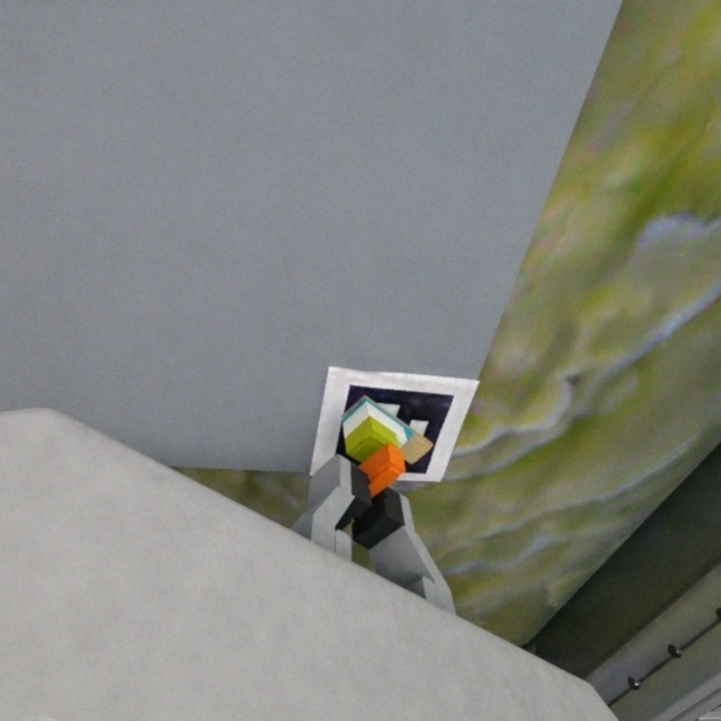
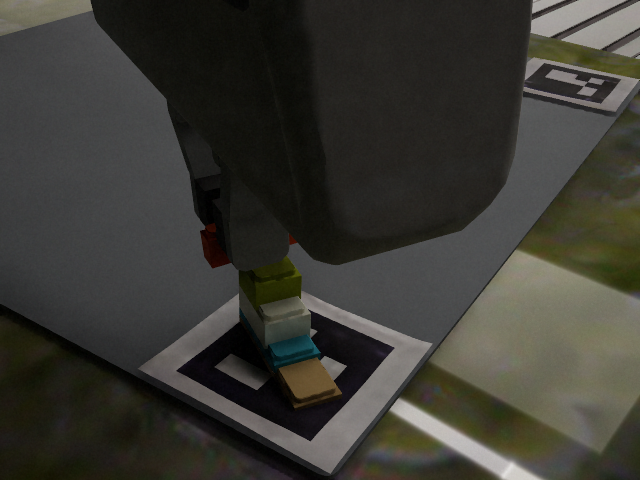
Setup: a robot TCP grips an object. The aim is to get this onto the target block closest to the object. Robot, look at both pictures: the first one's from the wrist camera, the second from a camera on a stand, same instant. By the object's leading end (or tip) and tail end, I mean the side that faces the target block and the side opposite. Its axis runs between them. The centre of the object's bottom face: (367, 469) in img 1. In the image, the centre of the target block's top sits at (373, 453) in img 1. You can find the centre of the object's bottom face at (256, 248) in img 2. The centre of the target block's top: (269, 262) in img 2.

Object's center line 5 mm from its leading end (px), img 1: (367, 479)
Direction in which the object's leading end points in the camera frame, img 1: [-0.02, -0.51, 0.86]
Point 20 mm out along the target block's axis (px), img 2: (269, 208)
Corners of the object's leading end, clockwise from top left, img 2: (204, 257), (296, 229), (307, 240), (212, 268)
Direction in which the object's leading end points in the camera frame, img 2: [0.06, 0.85, 0.52]
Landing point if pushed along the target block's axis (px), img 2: (256, 263)
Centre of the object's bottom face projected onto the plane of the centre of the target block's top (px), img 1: (365, 459)

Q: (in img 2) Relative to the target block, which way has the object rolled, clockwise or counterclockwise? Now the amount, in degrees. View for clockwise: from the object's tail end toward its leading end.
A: Counterclockwise, 1.2°

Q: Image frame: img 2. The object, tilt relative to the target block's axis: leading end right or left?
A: Right

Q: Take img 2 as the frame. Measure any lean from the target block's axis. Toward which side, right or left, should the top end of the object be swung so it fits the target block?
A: right

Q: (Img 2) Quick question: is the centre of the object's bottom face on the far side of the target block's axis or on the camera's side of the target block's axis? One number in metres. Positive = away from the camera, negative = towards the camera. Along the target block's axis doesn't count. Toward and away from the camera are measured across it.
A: -0.0007

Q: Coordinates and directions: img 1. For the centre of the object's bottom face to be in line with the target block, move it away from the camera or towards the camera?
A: Towards

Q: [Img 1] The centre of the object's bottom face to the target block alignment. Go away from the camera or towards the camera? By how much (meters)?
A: Towards, 0.0019 m

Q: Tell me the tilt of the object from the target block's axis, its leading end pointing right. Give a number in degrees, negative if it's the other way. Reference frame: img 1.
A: +5.8

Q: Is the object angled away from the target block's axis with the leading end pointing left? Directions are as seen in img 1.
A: No
